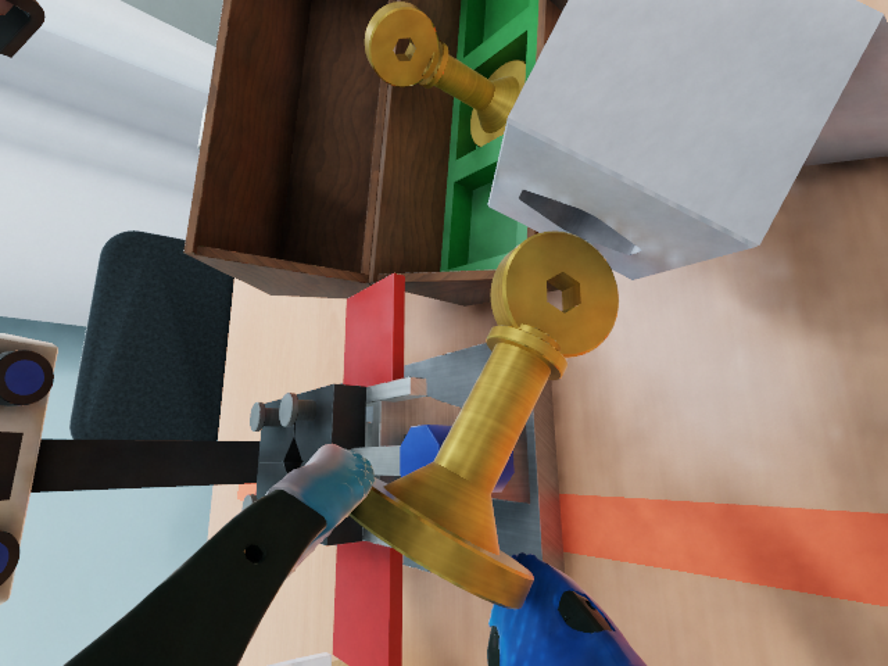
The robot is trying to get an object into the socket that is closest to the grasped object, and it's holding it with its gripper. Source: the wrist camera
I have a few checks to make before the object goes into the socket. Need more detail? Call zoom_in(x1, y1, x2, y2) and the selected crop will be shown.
zoom_in(260, 30, 810, 580)
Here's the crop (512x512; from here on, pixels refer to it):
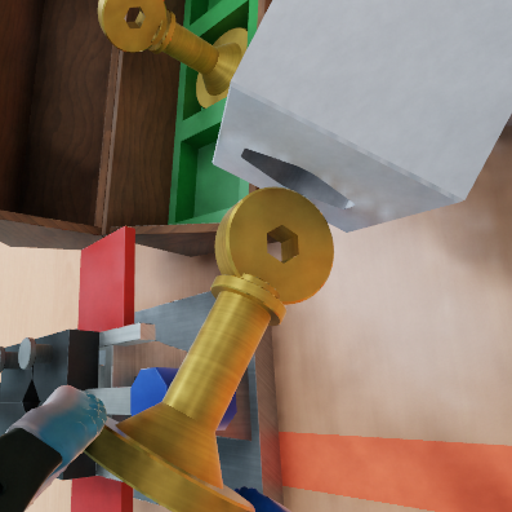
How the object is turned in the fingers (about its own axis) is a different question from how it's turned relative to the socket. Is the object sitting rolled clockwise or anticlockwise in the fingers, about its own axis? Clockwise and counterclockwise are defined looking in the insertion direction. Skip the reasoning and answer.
Anticlockwise
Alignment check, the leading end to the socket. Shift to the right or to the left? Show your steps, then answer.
Leading end at (298, 201), socket at (295, 179)
Gap along the axis ≈ 4.4 mm
Pushed straight in, it lands at (306, 185)
Its miss has a component of 12.3 px to the right
Scale that way ≈ 4.09 px/mm
Offset = 12.3 / 4.09 = 3.0 mm
Answer: Left
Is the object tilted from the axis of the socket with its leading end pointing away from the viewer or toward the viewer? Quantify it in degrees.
17° away
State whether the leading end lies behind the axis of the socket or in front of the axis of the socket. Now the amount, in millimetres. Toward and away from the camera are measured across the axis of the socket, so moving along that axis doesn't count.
0.6 mm behind
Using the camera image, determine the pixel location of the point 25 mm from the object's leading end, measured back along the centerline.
(254, 286)
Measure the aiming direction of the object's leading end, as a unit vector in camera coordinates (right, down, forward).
[0.48, -0.84, 0.26]
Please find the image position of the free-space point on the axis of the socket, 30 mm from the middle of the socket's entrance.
(239, 287)
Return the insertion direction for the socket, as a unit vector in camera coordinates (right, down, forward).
[0.46, -0.89, -0.03]
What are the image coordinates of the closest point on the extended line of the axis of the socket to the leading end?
(287, 195)
